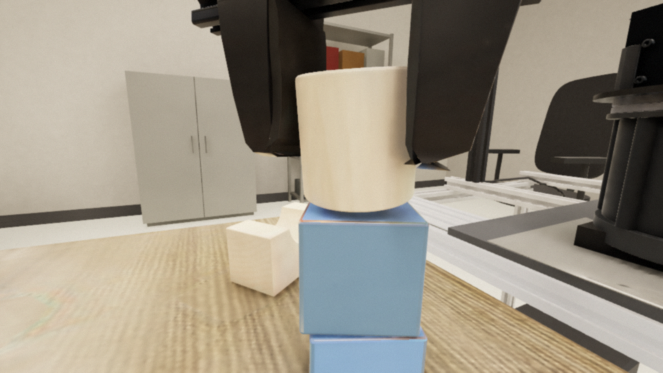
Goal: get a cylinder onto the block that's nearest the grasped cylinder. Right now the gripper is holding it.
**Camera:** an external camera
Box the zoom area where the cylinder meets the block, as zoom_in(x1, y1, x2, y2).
zoom_in(250, 20, 530, 300)
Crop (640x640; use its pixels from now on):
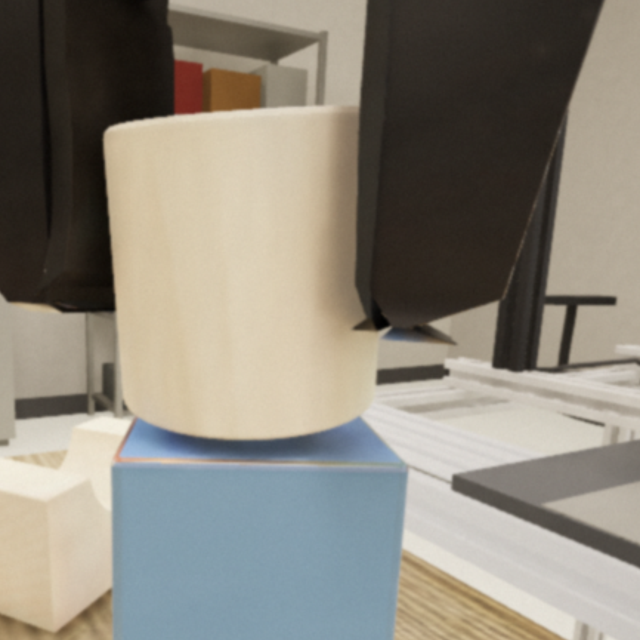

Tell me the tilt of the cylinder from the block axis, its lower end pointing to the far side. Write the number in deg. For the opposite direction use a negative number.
8

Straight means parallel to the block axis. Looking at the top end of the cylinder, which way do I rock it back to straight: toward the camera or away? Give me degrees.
Away from the camera, 8°

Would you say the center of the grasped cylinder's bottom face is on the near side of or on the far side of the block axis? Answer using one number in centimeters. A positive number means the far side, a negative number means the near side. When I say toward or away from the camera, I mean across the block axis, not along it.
0.0

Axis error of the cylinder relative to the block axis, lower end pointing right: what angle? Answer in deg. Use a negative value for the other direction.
3

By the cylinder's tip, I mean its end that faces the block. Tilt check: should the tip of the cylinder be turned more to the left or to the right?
left
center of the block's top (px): (250, 423)
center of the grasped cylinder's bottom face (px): (246, 391)
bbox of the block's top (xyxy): [109, 394, 416, 466]
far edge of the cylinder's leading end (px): (247, 356)
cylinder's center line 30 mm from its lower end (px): (243, 119)
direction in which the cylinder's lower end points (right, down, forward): [0.04, 0.95, 0.32]
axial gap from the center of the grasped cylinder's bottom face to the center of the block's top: 0.4 cm
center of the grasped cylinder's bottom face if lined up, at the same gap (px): (251, 391)
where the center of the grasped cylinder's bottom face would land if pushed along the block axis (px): (245, 423)
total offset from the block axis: 0.1 cm
